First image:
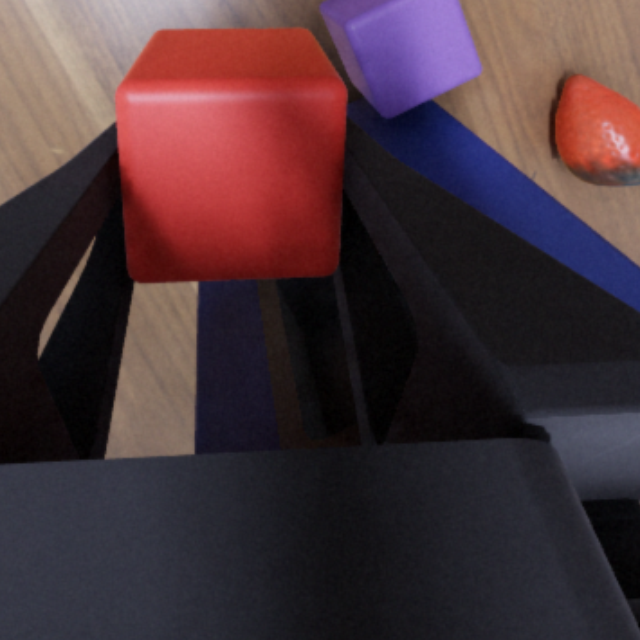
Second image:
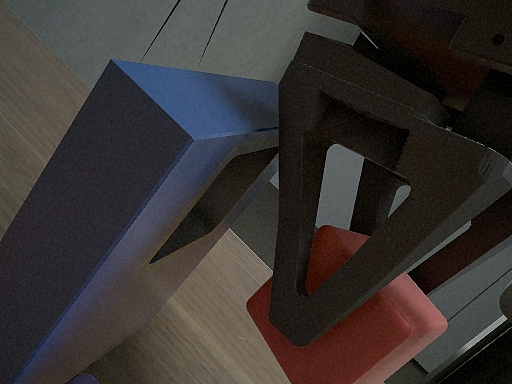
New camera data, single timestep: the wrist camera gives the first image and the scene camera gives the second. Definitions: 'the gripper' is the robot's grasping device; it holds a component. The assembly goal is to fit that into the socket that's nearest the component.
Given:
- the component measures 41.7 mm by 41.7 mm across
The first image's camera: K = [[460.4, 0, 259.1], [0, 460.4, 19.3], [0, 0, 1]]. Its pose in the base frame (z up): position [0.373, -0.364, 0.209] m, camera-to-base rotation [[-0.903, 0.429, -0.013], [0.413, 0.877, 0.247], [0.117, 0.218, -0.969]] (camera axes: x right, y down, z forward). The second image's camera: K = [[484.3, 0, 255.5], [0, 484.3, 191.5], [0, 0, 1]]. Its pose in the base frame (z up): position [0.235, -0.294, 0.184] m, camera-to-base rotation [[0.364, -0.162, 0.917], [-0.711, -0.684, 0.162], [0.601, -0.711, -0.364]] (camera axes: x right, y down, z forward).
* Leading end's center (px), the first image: (234, 218)
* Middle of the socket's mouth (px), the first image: (370, 304)
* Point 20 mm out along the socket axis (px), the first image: (340, 244)
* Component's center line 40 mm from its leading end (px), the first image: (232, 56)
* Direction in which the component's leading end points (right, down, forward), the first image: [0.00, 0.97, 0.23]
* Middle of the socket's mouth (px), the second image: (220, 200)
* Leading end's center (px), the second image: (311, 267)
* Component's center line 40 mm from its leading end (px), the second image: (382, 364)
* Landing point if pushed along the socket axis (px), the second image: (239, 197)
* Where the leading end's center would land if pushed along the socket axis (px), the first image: (295, 328)
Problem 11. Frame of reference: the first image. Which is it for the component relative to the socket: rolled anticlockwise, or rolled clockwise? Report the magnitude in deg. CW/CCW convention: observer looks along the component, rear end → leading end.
Clockwise, 4°
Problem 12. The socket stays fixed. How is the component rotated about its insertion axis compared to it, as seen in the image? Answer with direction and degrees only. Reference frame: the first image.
clockwise 4 degrees
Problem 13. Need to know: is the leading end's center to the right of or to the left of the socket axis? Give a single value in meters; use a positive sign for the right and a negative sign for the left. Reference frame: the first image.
-0.0193
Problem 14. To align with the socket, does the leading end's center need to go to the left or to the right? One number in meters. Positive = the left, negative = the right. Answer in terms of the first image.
-0.0193
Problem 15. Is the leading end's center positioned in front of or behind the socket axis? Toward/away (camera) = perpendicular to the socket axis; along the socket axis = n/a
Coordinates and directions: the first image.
Behind
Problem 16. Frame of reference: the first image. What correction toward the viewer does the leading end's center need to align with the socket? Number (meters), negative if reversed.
0.0061
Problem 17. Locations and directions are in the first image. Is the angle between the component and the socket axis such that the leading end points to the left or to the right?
Left
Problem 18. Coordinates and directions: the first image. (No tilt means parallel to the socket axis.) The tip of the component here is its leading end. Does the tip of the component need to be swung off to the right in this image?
Yes.
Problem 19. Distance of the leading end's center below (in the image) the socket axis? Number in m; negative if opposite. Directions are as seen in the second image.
-0.0053
